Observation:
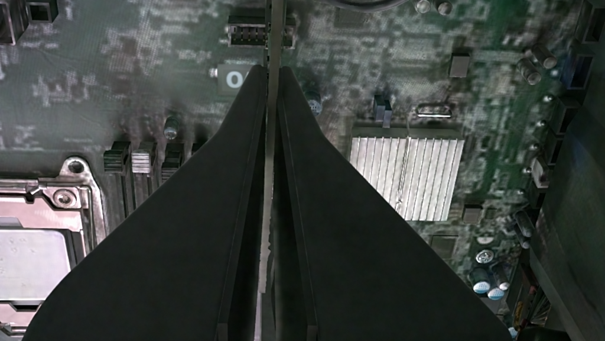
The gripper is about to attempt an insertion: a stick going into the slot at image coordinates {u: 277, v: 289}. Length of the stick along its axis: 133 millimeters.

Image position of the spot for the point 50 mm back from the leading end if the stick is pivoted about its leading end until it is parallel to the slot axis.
(268, 81)
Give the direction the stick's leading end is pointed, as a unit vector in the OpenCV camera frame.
[-0.07, 0.60, 0.79]
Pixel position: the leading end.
(262, 243)
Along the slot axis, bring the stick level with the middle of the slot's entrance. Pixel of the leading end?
(261, 285)
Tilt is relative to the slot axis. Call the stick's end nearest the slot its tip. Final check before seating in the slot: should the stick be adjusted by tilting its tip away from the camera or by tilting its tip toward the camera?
It should be adjusted by tilting its tip 19° toward the camera.
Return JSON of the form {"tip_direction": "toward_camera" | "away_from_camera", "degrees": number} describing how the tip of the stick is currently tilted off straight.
{"tip_direction": "away_from_camera", "degrees": 19}
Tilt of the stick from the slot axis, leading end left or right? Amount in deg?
Left, 1°
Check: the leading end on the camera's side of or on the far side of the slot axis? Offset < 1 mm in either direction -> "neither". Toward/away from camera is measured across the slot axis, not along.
Far side
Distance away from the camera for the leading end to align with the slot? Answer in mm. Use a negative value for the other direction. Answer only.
-1
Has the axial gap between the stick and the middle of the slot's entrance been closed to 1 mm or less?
No
